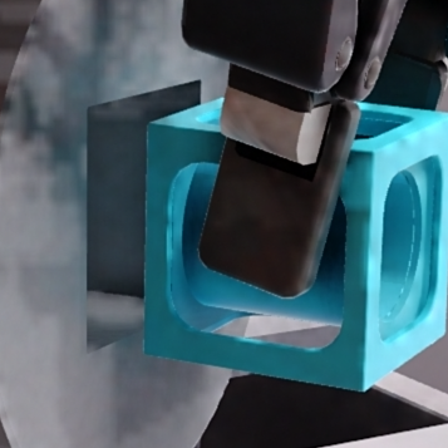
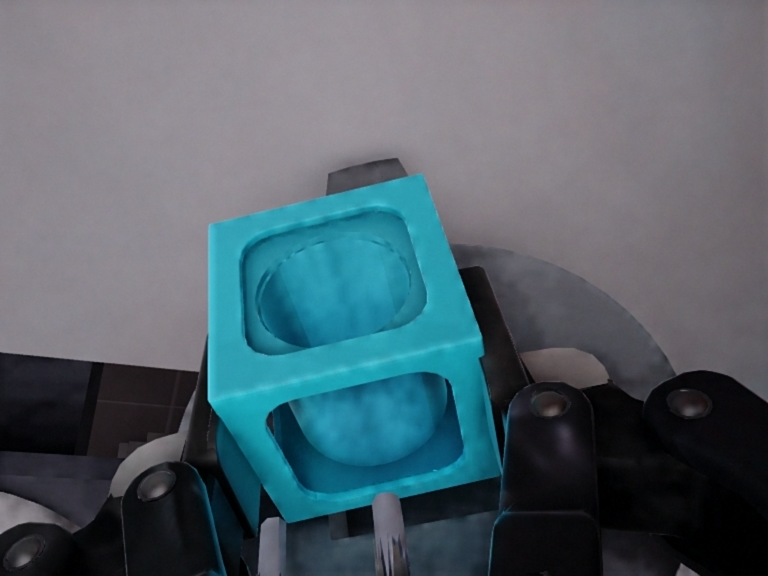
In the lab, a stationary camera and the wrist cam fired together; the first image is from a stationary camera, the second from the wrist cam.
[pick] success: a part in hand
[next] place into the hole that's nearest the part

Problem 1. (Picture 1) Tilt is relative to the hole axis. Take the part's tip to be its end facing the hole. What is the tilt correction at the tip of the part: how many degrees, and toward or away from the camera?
2° away from the camera
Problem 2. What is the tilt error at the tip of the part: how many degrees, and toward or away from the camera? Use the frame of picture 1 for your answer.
2° toward the camera
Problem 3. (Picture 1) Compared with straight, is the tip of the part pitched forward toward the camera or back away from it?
The tip is pitched forward toward the camera.
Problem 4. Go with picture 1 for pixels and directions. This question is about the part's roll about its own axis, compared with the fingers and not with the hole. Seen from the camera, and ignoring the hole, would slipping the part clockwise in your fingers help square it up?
Yes
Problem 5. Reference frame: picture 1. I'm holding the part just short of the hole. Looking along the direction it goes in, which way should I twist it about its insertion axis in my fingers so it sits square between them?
Clockwise
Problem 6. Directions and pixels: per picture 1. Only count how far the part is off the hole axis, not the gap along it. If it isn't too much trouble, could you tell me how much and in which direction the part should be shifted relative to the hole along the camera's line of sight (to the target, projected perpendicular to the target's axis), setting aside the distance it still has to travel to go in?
9 mm toward the camera
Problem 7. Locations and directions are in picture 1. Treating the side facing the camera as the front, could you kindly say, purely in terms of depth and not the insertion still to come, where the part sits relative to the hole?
Behind it
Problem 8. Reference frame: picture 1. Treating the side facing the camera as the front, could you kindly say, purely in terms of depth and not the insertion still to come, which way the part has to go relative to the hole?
Toward the front
